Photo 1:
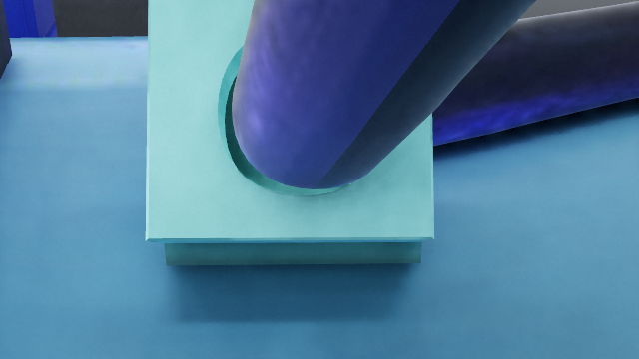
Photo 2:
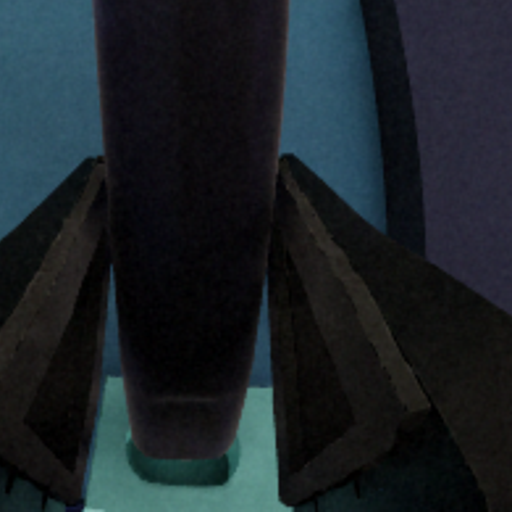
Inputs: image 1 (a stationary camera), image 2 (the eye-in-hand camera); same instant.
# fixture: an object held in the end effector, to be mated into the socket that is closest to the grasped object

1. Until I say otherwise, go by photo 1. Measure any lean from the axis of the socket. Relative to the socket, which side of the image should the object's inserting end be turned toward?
Right

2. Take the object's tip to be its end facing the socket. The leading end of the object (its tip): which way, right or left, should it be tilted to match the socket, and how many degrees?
Right, 9°

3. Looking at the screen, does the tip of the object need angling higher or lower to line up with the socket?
Higher

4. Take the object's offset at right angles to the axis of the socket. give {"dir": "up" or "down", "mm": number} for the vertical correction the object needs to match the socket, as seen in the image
{"dir": "up", "mm": 2}

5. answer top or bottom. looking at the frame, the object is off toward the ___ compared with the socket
bottom

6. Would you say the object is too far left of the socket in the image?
No

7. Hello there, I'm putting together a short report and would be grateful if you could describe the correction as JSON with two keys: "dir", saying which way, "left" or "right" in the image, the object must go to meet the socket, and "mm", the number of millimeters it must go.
{"dir": "left", "mm": 2}
